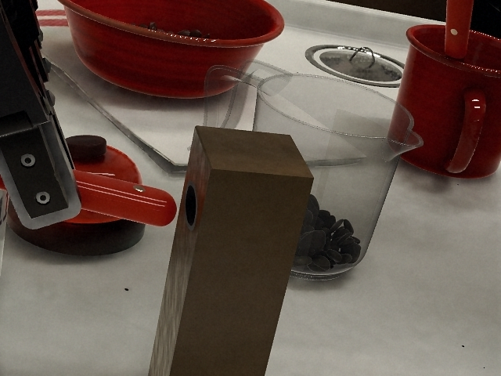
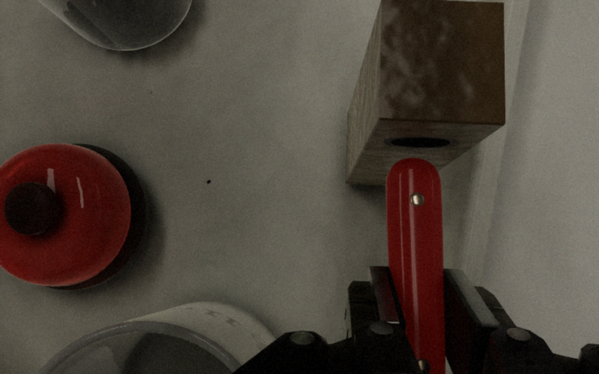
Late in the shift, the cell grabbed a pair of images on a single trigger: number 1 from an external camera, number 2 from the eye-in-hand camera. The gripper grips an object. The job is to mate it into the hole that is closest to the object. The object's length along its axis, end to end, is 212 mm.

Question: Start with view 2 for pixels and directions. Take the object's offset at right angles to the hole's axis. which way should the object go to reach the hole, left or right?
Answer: right
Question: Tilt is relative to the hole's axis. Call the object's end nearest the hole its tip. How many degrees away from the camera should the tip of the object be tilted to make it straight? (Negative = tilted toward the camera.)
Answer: -9°
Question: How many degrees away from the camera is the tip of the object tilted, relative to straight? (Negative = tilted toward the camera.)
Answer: 9°
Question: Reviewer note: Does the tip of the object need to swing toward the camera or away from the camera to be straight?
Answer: The tip needs to swing 9° toward the camera.
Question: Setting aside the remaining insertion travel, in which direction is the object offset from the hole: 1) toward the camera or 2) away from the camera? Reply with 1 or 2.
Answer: 2
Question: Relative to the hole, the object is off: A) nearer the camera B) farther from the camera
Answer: B
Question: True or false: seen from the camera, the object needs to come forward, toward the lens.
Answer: True
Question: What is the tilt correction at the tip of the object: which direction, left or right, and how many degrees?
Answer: Right, 2°
